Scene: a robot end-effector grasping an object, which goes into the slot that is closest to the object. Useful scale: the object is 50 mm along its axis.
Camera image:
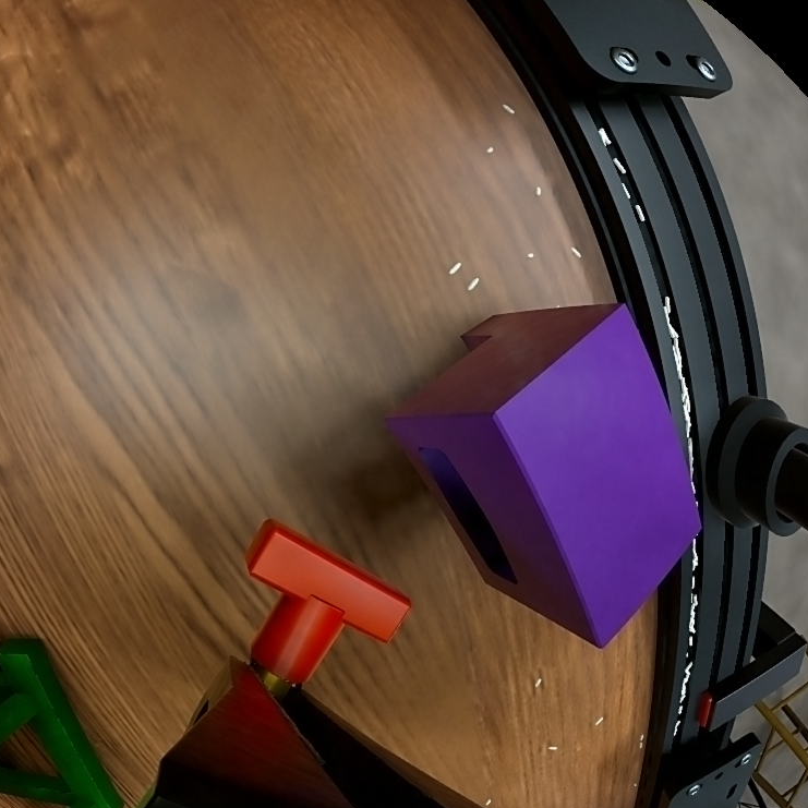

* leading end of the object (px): (343, 559)
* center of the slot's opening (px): (470, 517)
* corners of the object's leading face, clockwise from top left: (266, 514), (397, 587), (417, 604), (273, 524)
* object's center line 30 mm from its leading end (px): (275, 667)
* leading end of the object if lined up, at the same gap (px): (374, 598)
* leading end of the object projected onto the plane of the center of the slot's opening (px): (440, 479)

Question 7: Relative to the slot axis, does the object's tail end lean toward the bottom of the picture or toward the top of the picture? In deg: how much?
down, 19 degrees

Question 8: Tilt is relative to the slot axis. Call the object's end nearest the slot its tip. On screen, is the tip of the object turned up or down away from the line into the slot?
up

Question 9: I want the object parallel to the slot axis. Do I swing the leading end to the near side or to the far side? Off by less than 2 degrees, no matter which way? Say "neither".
far side

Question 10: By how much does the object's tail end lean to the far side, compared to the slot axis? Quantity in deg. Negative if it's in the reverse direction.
11

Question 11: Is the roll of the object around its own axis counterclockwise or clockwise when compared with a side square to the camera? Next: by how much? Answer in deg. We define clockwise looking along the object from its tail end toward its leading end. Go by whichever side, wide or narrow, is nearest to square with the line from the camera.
clockwise, 22 degrees
